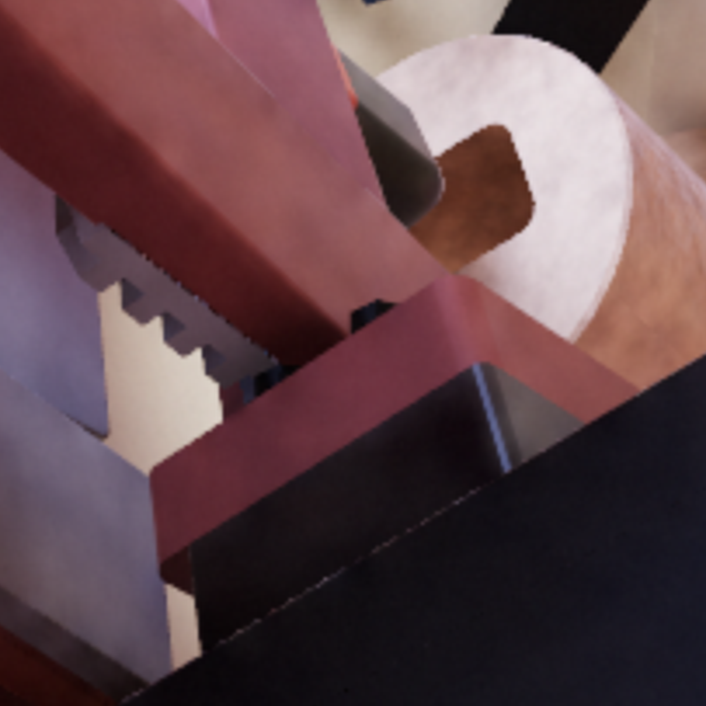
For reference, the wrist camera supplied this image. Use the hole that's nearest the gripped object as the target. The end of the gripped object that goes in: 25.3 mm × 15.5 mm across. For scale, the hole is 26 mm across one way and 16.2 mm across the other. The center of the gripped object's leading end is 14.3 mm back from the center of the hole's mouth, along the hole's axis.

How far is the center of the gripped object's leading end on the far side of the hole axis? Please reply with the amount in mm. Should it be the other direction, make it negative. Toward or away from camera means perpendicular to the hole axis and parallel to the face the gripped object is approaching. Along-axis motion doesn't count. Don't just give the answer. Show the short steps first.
Leading end at x=358, y=226, hole at x=430, y=220
Gap along the axis ≈ 14.3 mm
Pushed straight in, it lands at x=436, y=293
Its miss has a component of 48.9 px towards the camera
Scale that way ≈ 6.54 px/mm
Offset = 48.9 / 6.54 = 7.5 mm
=> -7.5
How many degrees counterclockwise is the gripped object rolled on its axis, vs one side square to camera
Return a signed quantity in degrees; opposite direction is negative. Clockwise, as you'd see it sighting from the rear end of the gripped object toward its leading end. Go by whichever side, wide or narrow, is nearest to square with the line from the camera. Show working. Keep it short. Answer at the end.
Across its leading end, its midline runs from x=280, y=295 to x=438, y=155
Square to the camera, that would run from x=293, y=318 to x=422, y=136
So it's rolled about 20° clockwise
=> -20
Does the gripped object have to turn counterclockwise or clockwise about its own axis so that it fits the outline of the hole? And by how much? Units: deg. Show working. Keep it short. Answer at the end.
Across its leading end, its midline runs from x=280, y=295 to x=438, y=155
Matched to the hole, that would run from x=278, y=283 to x=442, y=166
So it's rolled about 9° counterclockwise
=> clockwise, 9°
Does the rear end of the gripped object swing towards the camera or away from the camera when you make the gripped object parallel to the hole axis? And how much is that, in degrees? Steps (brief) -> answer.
Leading end at x=358, y=226
10 mm back along its center line: x=295, y=175
If it were straight, that would be at x=301, y=177
The difference has a component of 6.5 px away from the camera
At about 6.17 px/mm, that's 6.5 / 6.17 = 1.1 mm
Its rear end leans asin(1.1 / 10) = 6° that way, so its leading end points towards the camera
=> towards, 6°
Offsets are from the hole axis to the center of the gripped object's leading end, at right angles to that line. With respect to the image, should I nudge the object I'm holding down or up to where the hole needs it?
up
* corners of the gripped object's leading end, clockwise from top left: x=268, y=252, x=419, y=116, x=458, y=197, x=294, y=342
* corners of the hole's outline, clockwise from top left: x=331, y=221, x=503, y=113, x=542, y=220, x=355, y=331
